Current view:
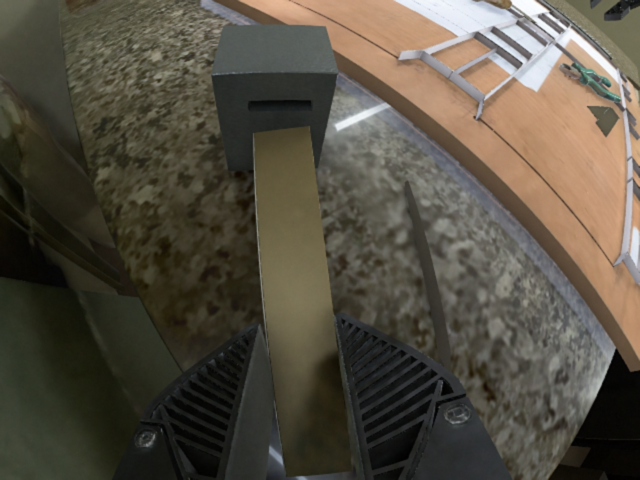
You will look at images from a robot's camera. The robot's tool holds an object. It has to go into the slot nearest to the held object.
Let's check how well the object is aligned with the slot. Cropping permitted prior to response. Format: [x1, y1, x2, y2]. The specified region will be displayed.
[130, 40, 440, 350]
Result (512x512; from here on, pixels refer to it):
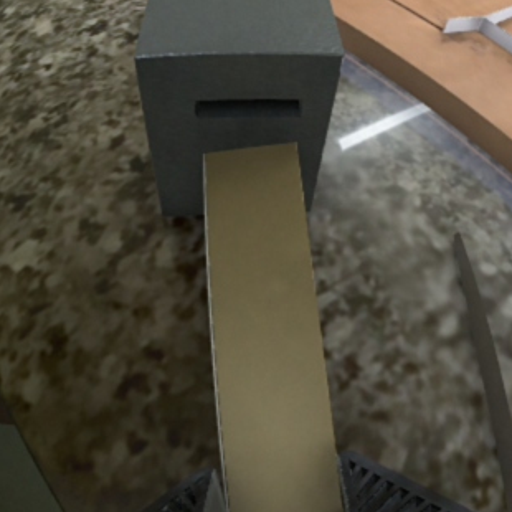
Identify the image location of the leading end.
(249, 148)
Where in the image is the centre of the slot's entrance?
(248, 108)
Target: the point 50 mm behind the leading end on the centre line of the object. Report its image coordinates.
(265, 339)
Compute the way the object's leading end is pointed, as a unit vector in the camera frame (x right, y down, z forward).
[-0.12, -0.96, 0.27]
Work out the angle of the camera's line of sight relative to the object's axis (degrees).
53 degrees
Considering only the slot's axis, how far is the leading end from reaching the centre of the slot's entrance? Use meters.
0.0151 m
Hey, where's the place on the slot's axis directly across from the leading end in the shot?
(250, 147)
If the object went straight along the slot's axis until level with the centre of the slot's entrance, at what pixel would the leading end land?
(247, 109)
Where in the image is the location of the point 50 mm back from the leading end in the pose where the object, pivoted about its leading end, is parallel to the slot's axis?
(260, 330)
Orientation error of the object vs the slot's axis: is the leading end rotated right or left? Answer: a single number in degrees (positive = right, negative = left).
-1
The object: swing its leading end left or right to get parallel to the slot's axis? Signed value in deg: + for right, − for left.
1
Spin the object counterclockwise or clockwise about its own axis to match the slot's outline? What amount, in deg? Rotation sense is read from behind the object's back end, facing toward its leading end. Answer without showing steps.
Clockwise, 8 degrees
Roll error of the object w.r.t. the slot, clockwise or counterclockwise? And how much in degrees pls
Counterclockwise, 8 degrees
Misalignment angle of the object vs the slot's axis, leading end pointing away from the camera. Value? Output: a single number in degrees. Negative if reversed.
-7
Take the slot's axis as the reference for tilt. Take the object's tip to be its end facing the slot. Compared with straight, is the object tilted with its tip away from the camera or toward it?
It's tilted with its tip toward the camera.
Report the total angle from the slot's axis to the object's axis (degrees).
7 degrees
